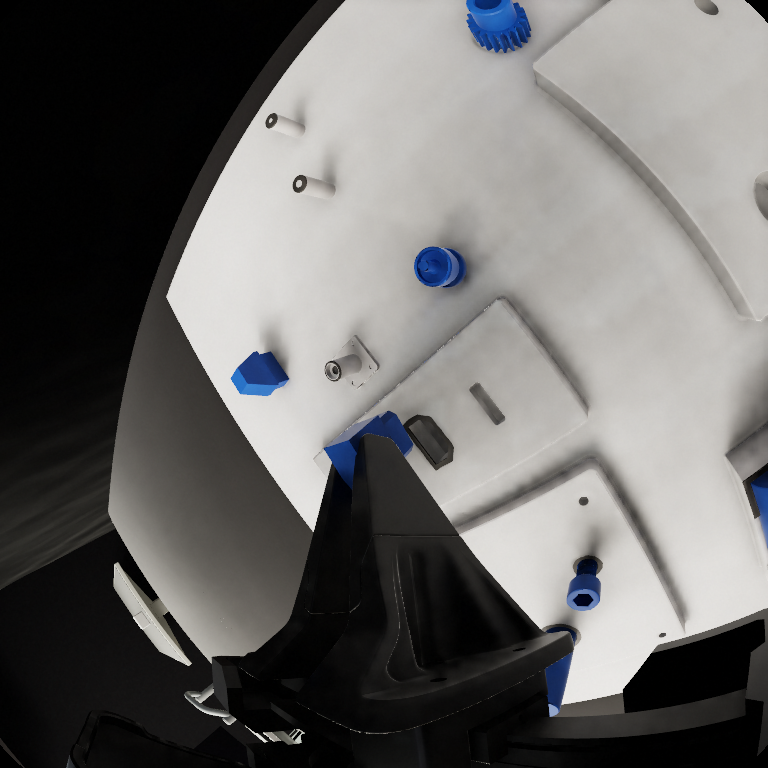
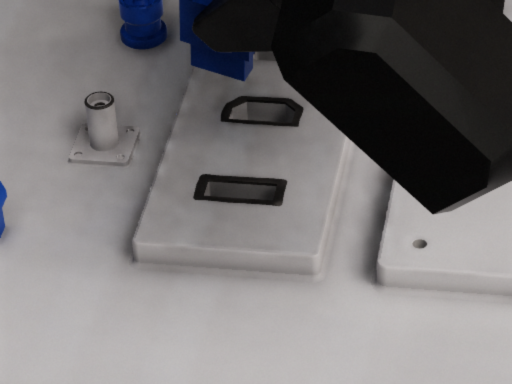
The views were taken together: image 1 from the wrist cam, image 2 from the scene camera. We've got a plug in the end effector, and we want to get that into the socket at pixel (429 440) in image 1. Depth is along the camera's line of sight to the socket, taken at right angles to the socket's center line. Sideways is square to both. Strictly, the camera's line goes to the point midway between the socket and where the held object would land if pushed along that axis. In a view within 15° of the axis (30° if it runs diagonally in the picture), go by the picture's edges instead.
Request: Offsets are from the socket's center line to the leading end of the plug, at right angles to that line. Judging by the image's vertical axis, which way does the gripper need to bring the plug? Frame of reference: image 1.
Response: Down

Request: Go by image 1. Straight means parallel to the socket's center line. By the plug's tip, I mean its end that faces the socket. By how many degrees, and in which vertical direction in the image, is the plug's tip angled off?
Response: 4° up

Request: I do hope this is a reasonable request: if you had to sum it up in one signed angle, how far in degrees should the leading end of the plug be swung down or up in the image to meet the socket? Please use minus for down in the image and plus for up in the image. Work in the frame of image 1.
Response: -4°

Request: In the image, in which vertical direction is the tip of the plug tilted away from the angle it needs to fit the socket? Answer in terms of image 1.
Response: Up

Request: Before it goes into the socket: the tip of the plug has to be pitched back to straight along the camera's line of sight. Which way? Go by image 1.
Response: Away from the lens

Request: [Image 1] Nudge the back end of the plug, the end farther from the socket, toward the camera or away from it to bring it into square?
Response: Toward the camera

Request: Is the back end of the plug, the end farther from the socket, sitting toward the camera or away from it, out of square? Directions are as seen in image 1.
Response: Away from it
